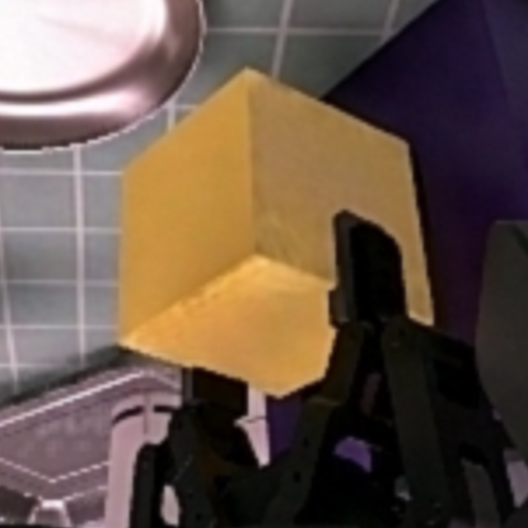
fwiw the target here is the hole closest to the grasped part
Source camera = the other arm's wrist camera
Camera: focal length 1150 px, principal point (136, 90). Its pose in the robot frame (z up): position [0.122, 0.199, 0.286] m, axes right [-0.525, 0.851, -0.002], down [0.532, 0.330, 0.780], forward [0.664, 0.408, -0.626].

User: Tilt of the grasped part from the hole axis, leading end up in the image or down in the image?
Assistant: Down
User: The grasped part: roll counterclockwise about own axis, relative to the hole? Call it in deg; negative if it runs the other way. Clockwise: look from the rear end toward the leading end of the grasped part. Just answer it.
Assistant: -2
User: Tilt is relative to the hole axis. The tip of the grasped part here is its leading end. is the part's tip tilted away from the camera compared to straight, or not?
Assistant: yes
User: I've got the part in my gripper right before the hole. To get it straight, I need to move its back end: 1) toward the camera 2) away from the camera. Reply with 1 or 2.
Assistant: 2
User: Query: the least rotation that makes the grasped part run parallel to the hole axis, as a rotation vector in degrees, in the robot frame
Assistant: [0, 0, 4]
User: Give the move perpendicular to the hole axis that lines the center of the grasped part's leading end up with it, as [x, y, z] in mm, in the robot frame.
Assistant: [3.1, 0.0, -0.5]
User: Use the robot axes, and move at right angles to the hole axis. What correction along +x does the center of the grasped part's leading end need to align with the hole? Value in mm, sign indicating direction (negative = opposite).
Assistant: 3
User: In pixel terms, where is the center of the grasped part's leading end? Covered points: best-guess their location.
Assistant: (343, 271)
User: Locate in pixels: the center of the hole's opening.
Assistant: (359, 281)
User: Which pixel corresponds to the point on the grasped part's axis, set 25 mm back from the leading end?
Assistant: (288, 248)
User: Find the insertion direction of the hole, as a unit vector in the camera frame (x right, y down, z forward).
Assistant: [0.85, 0.33, 0.41]
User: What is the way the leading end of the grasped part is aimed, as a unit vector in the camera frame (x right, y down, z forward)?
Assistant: [0.81, 0.37, 0.45]
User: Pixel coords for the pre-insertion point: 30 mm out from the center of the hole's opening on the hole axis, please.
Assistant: (290, 258)
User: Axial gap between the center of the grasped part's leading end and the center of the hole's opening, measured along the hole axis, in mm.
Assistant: 10 mm
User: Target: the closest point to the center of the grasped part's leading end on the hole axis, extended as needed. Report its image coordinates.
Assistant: (337, 274)
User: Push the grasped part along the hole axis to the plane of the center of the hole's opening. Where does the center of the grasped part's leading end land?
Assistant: (365, 278)
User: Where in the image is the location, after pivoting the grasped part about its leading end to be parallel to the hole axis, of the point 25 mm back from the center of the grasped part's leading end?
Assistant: (285, 251)
